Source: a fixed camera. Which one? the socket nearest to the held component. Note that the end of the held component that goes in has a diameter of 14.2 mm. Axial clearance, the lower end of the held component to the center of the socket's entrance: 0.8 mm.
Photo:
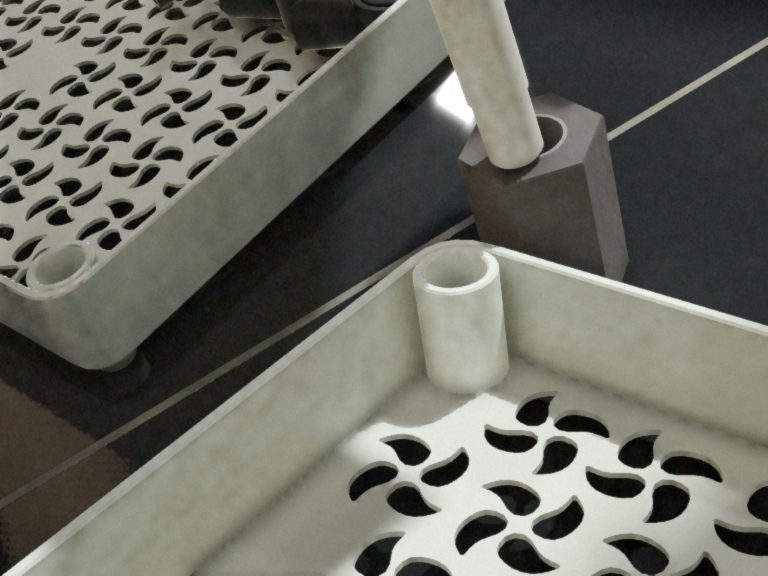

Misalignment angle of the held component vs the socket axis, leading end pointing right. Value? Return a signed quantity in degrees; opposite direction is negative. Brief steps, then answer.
Leading end at x=517, y=153
30 mm back along its center line: x=480, y=43
If it were straight, that would be at x=490, y=42
The difference has a component of 9.6 px left
At about 4.76 px/mm, that's 9.6 / 4.76 = 2.0 mm
Its rear end leans asin(2.0 / 30) = 4° that way, so its leading end points right
=> 4
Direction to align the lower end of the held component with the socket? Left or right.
Right
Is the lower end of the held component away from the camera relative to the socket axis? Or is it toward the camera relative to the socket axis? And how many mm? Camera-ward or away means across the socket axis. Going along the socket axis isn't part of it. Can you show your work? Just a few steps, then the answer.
Leading end at x=517, y=153, socket at x=529, y=136
Gap along the axis ≈ 0.8 mm
Pushed straight in, it lands at x=517, y=155
Its miss has a component of 15.6 px toward the camera
Scale that way ≈ 2.57 px/mm
Offset = 15.6 / 2.57 = 6.1 mm
=> Toward, 6.1 mm
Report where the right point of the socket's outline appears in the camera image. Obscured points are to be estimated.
x=562, y=128
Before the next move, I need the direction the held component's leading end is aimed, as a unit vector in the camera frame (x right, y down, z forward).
[0.33, 0.70, 0.63]
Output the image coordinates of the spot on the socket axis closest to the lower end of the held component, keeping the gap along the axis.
x=529, y=134
